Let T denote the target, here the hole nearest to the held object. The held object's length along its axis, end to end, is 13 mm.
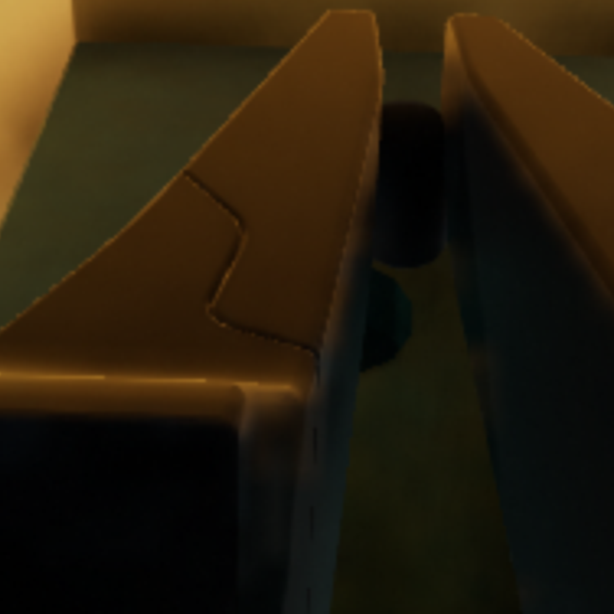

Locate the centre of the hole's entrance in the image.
[343, 315]
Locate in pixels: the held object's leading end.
[403, 242]
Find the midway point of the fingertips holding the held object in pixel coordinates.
[399, 69]
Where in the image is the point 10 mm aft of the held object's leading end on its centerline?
[406, 148]
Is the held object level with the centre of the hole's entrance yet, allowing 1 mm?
no
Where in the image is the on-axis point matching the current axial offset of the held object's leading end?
[342, 258]
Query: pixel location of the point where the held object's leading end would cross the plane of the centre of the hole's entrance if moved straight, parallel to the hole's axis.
[402, 299]
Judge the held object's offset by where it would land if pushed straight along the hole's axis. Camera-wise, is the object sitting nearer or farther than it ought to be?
farther
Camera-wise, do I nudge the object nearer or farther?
nearer
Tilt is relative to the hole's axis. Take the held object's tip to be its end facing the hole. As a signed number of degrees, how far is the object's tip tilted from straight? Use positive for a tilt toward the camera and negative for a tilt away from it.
+6.0°
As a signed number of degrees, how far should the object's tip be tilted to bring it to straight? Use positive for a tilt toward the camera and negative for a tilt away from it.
-6.0°
